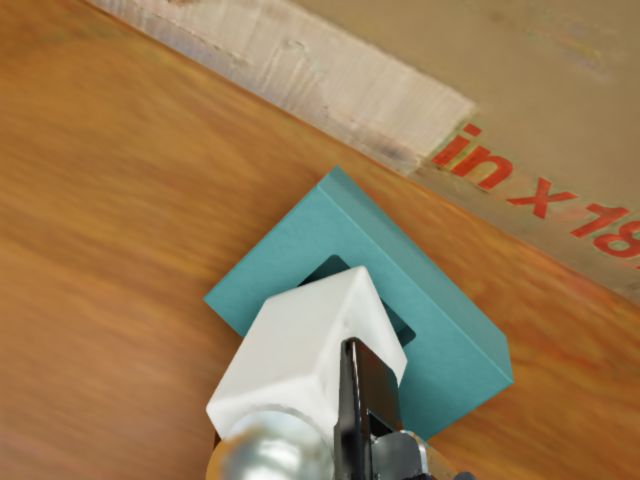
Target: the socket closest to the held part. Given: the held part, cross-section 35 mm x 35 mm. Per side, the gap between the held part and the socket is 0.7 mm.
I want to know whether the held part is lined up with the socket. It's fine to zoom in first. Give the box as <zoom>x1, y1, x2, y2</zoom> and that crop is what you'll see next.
<zoom>150, 120, 510, 480</zoom>
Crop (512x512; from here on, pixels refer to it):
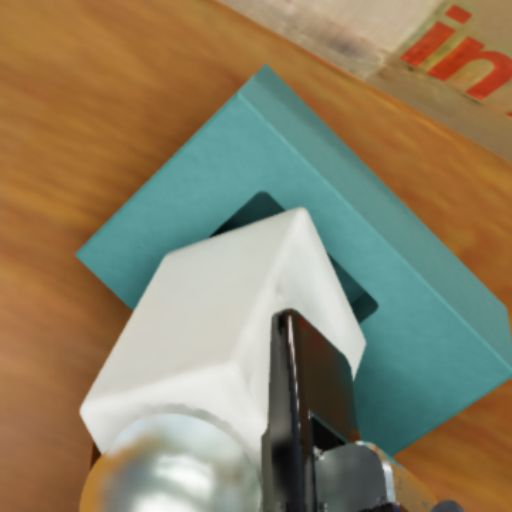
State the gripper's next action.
Roll the held part 21° anticlockwise, as seen from its rear end. Then guide it straight in.
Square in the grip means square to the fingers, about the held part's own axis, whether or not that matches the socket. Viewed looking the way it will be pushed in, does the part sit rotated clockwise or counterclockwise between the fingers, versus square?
clockwise
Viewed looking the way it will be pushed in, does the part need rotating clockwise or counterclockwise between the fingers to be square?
counterclockwise
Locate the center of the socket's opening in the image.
(264, 296)
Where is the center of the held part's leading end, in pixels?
(264, 297)
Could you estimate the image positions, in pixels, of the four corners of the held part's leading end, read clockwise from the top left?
(163, 252), (305, 202), (368, 344), (228, 383)
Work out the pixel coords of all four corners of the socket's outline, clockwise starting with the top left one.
(154, 286), (262, 187), (381, 306), (265, 395)
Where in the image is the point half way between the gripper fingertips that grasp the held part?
(224, 371)
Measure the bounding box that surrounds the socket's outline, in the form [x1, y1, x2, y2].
[154, 187, 381, 395]
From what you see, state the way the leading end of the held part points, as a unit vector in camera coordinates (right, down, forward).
[0.23, -0.31, 0.92]
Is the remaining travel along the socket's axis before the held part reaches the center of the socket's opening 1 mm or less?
yes
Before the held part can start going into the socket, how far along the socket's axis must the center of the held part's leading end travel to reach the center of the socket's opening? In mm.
0.6 mm
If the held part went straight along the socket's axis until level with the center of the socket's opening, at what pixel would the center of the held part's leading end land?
(265, 296)
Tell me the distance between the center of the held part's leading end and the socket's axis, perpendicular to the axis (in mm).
0.2 mm
